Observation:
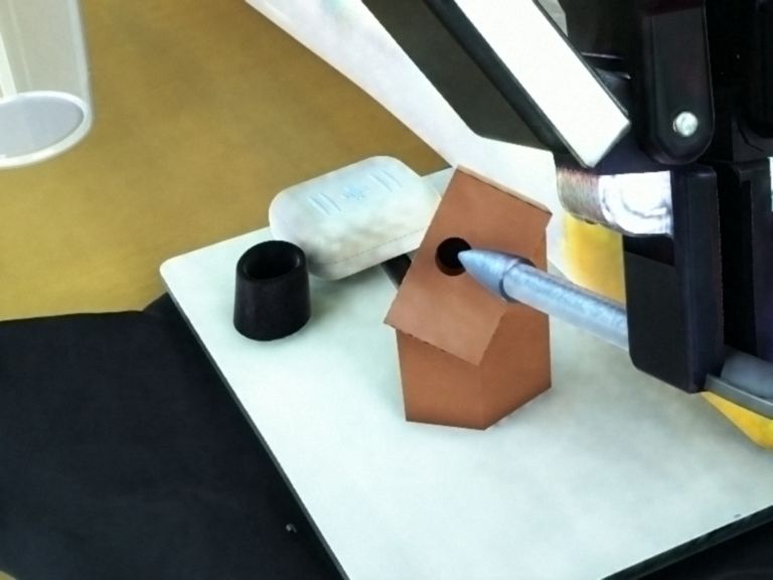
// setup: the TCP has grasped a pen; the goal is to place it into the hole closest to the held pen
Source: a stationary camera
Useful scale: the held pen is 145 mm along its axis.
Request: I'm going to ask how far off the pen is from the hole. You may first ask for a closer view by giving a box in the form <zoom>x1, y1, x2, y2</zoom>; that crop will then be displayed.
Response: <zoom>350, 190, 520, 360</zoom>
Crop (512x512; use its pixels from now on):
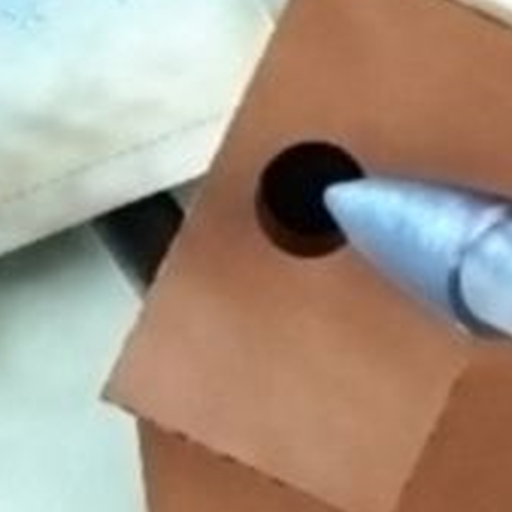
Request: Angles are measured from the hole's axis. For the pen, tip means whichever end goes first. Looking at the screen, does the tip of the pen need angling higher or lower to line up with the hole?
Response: Lower
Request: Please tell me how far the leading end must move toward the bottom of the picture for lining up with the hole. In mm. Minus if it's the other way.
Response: 0
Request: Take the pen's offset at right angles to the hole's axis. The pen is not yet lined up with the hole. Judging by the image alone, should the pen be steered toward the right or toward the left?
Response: Toward the left
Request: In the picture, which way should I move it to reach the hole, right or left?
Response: left
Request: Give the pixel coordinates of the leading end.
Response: [334, 196]
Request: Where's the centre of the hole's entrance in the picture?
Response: [311, 199]
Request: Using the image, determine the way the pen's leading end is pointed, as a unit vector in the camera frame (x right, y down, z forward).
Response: [-0.37, -0.20, 0.91]
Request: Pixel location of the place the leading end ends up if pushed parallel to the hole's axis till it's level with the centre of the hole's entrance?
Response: [335, 194]
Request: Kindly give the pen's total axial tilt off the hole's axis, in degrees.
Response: 26.0
